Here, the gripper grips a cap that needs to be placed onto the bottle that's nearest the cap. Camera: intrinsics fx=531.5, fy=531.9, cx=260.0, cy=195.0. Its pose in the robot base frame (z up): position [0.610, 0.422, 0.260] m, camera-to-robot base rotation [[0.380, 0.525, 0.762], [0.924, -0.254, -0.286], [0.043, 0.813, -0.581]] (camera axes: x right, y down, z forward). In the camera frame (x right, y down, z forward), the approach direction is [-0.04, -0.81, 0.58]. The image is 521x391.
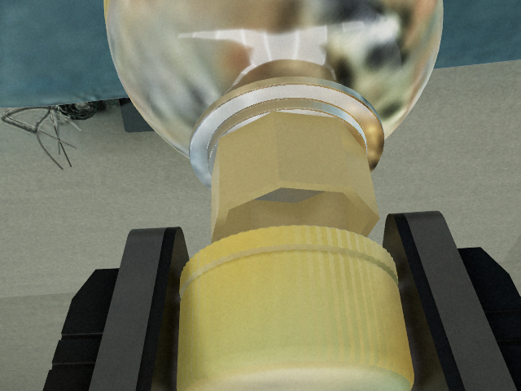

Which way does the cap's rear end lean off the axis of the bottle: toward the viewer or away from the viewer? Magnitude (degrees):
0°

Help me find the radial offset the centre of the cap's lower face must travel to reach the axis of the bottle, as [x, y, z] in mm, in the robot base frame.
[-1.3, 2.0, 0.0]

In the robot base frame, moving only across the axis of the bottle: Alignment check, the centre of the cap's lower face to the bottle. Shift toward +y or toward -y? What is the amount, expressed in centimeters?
0.2 cm +y

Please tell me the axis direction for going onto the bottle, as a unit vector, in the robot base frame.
[0.00, 0.00, -1.00]

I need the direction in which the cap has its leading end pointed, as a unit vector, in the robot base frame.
[0.00, 0.01, -1.00]

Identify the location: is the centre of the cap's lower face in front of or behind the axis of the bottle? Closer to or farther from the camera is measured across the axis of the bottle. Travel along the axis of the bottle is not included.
behind
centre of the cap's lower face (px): (287, 280)
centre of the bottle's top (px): (293, 230)
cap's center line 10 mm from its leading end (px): (292, 348)
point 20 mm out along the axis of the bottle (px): (306, 364)
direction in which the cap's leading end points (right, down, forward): [-0.03, -0.81, 0.58]
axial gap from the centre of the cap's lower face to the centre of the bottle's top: 0.7 cm
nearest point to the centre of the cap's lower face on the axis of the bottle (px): (297, 274)
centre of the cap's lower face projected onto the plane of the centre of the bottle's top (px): (284, 237)
